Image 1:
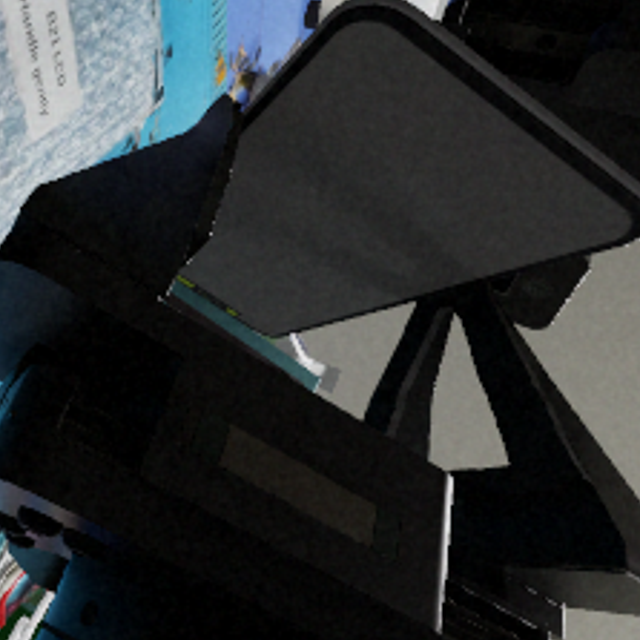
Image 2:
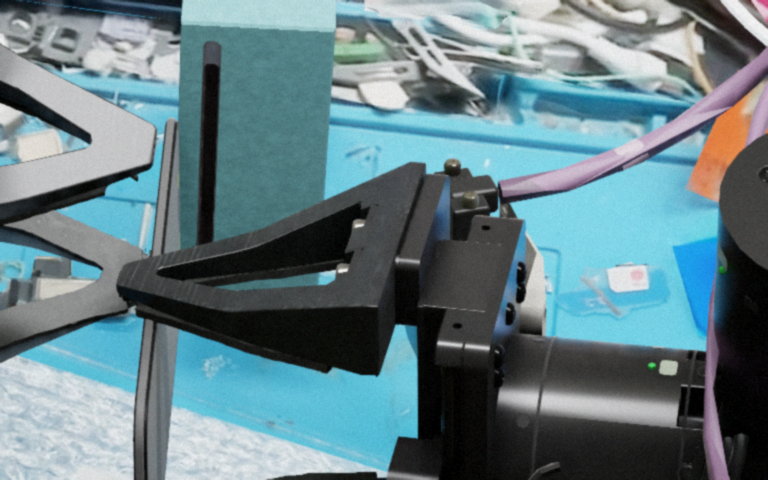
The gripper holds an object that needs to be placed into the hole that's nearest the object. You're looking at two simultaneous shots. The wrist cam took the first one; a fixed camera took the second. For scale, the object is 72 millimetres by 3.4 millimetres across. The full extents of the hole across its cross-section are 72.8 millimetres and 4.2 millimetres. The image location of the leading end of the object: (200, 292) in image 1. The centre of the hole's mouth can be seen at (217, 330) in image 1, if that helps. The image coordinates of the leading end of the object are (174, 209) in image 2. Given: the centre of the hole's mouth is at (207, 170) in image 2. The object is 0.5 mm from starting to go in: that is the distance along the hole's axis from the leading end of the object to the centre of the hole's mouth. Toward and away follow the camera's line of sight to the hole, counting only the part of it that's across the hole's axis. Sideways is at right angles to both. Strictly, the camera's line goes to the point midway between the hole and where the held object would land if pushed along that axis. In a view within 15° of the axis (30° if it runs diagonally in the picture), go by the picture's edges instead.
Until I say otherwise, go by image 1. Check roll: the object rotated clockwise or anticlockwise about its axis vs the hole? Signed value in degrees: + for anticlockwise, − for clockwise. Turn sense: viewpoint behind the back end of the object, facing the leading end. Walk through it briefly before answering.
Across its leading end, its midline runs from (136, 251) to (261, 332)
Matched to the hole, that would run from (138, 249) to (260, 335)
So it's rolled about 2° anticlockwise
Answer: 2

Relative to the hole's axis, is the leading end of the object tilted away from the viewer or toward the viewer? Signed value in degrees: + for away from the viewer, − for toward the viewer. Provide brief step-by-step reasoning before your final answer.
If it were straight, the object would be seen about 25° from end-on
It's seen about 26° from end-on
Its back end leans 26 - 25 = 1° away from the viewer, so its leading end points toward the viewer
Answer: -1
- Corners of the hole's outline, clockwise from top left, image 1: (145, 275), (290, 375), (286, 383), (140, 284)
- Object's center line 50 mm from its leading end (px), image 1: (259, 259)
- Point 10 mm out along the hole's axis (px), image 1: (227, 326)
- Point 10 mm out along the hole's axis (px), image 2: (206, 189)
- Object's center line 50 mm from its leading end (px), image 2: (164, 309)
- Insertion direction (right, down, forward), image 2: [-0.01, -0.58, 0.81]
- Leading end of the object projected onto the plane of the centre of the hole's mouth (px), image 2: (174, 208)
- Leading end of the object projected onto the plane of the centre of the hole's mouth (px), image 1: (200, 293)
